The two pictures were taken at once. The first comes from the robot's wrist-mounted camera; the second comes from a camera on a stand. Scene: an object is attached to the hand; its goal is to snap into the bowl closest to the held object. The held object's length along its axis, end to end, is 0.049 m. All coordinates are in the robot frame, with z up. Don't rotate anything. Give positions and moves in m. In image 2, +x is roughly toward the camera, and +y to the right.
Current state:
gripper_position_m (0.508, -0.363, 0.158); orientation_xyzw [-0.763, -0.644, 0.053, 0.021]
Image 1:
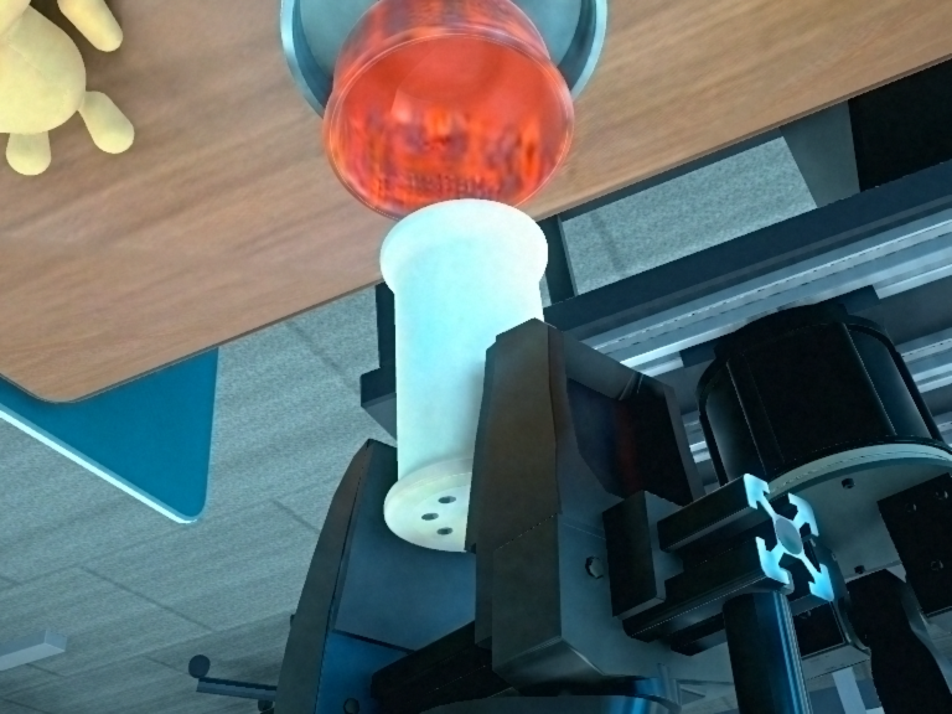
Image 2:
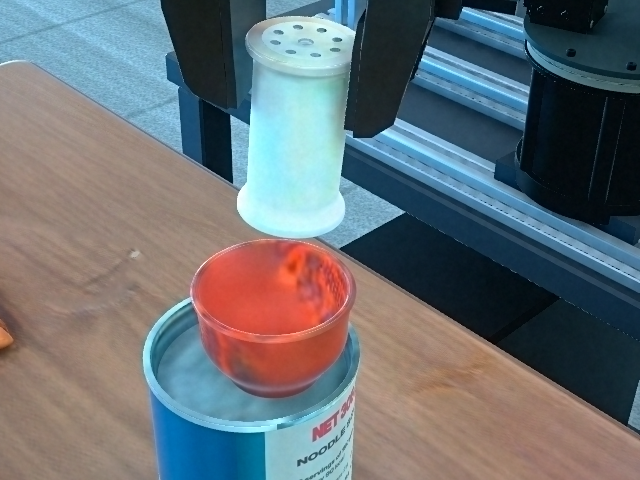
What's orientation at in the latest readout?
[-0.763, -0.644, 0.053, 0.021]
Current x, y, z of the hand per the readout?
(0.508, -0.363, 0.158)
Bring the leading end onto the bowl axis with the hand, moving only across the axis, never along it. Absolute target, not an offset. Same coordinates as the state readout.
(0.510, -0.368, 0.158)
